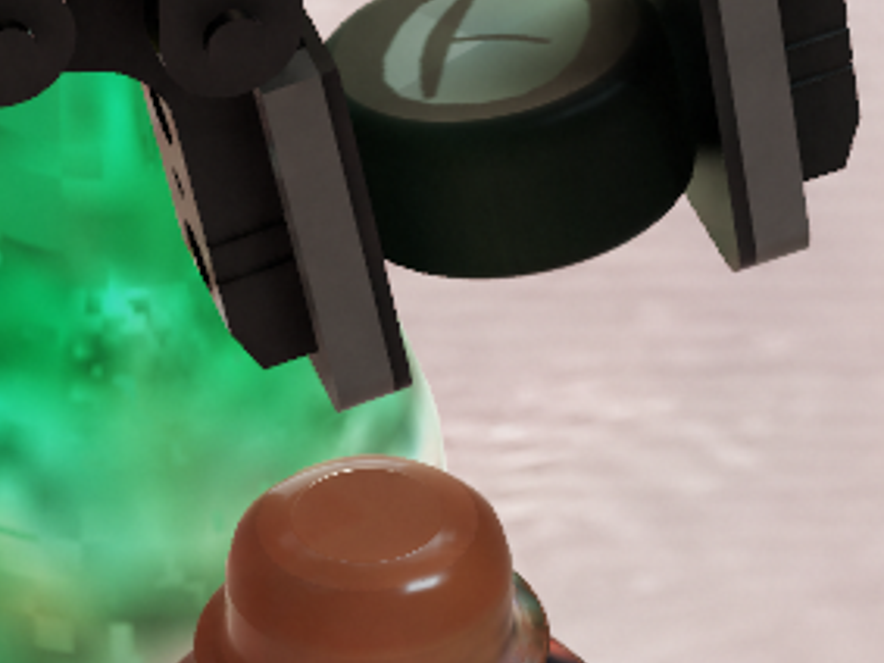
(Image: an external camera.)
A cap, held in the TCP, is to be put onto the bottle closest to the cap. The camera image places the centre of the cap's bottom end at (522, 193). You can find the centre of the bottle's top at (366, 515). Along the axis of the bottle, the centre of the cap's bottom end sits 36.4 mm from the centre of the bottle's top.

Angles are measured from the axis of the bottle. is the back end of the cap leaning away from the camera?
yes
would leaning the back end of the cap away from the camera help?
no
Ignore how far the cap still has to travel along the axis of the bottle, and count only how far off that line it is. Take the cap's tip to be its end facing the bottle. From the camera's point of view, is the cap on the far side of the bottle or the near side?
The near side
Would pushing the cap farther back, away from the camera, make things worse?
No
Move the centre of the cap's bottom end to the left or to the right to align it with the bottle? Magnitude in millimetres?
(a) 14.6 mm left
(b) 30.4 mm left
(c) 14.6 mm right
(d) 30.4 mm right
a
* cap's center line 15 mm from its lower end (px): (489, 46)
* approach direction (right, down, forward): [0.00, 0.77, 0.64]
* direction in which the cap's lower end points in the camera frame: [0.17, 0.78, 0.60]
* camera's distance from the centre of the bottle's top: 55.1 cm
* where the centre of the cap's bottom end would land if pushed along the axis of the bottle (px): (529, 527)
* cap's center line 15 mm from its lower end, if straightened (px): (519, 47)
